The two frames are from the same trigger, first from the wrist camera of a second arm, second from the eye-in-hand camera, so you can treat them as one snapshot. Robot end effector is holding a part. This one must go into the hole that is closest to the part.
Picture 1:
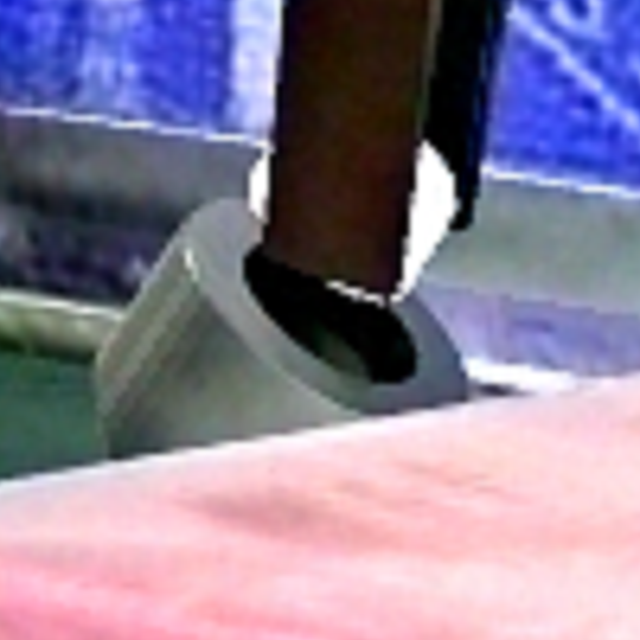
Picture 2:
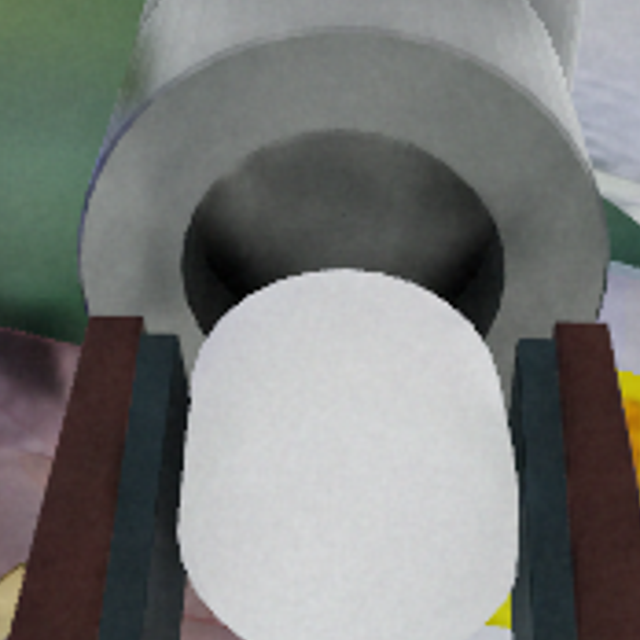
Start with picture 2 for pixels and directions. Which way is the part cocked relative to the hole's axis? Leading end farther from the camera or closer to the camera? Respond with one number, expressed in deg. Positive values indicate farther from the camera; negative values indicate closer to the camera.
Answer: 1
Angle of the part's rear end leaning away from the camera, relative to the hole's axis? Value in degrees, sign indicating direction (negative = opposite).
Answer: -1
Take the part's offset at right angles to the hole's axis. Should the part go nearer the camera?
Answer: Yes
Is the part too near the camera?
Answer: No
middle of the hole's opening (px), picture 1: [332, 313]
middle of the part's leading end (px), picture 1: [329, 234]
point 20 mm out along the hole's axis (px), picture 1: [393, 224]
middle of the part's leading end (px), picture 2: [345, 404]
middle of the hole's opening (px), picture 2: [343, 274]
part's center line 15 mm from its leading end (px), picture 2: [340, 514]
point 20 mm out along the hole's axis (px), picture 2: [343, 402]
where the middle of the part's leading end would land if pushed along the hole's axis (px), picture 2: [345, 334]
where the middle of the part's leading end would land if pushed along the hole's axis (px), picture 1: [295, 284]
